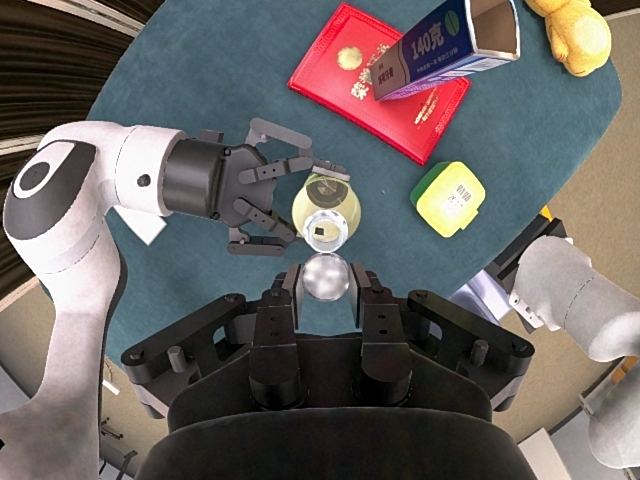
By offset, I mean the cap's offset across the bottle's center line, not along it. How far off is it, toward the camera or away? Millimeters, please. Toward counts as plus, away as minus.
-13 mm
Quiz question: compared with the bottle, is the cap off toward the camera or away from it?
Away from it
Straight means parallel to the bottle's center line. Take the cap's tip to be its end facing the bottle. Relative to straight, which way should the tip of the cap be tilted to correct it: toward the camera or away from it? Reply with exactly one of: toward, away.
toward
